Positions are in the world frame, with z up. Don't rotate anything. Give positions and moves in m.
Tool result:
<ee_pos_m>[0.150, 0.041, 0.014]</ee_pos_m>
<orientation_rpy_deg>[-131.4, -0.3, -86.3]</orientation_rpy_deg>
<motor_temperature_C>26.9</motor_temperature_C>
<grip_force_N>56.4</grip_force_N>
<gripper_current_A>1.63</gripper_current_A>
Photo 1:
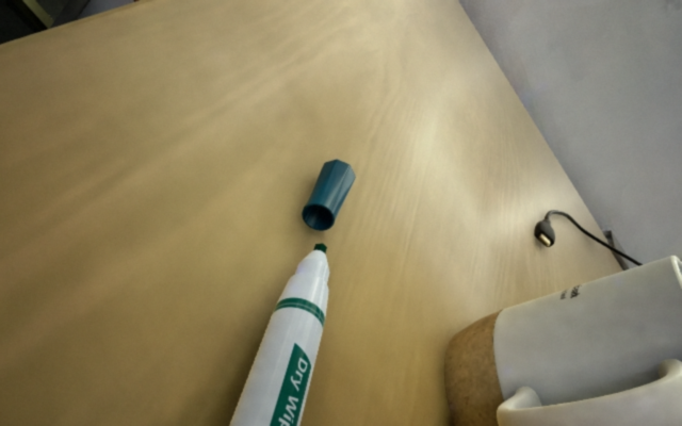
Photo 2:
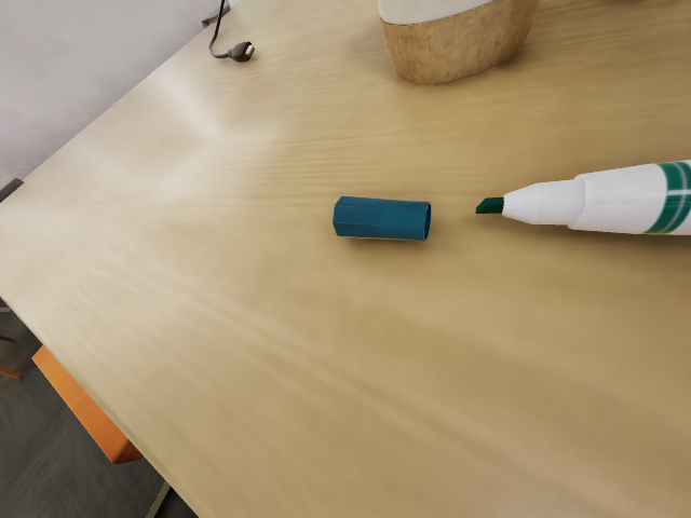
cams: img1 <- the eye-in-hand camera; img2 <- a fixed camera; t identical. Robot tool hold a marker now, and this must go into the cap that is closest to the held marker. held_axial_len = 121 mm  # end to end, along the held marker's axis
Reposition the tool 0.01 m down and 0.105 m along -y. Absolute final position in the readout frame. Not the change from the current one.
[0.150, -0.064, 0.004]
